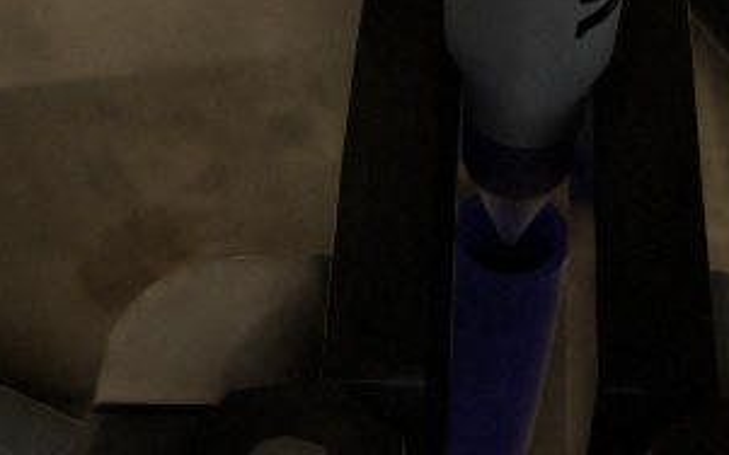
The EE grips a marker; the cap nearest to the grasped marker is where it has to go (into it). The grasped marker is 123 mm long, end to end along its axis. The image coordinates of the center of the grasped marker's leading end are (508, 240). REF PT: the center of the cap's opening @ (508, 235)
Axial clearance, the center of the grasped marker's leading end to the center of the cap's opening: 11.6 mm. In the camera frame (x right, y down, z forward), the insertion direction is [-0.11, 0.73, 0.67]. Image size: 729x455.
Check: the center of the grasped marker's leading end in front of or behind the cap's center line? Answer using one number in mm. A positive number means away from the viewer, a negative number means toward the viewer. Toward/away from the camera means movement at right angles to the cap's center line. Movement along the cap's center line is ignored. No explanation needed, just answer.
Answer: -10

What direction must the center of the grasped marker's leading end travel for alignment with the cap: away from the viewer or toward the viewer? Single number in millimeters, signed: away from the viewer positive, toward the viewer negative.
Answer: 10

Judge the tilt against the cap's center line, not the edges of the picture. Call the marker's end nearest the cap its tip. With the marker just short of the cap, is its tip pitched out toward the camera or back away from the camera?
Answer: Back away from the camera

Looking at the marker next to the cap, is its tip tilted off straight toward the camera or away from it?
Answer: Its tip is tilted off away from the camera.

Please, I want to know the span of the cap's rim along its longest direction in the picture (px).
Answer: 97 px

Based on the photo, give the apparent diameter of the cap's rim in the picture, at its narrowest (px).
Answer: 78 px

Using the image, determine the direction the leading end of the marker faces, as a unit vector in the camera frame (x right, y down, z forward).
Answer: [-0.07, 0.50, 0.86]

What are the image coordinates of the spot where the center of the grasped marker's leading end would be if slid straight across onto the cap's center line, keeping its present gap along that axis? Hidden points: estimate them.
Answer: (518, 155)
